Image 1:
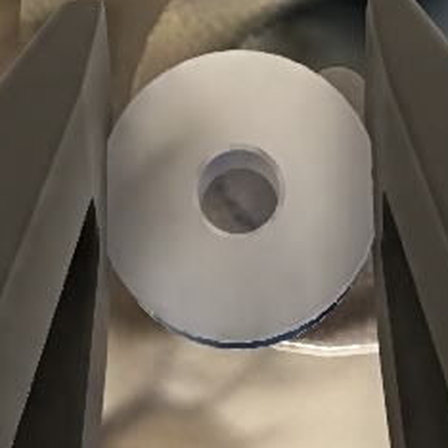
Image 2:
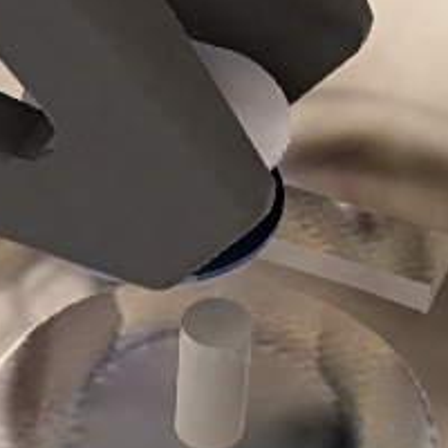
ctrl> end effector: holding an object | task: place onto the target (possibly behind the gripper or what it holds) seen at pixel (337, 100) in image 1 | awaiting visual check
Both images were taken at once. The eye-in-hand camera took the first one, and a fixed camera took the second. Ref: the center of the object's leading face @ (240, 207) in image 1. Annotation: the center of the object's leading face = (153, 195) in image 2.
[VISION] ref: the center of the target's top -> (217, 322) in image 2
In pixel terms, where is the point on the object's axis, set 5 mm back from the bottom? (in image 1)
(239, 198)

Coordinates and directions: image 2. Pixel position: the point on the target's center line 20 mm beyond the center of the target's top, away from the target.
(230, 128)

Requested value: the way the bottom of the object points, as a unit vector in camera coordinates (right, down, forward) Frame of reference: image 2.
[-0.16, 0.72, 0.67]

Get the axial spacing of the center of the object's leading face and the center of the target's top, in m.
0.003 m

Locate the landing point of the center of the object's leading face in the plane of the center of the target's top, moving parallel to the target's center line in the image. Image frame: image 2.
(151, 226)

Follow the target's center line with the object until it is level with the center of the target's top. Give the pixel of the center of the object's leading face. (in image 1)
(240, 213)

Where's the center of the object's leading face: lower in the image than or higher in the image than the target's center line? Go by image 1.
Lower

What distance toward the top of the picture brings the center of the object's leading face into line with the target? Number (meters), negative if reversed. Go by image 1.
0.009
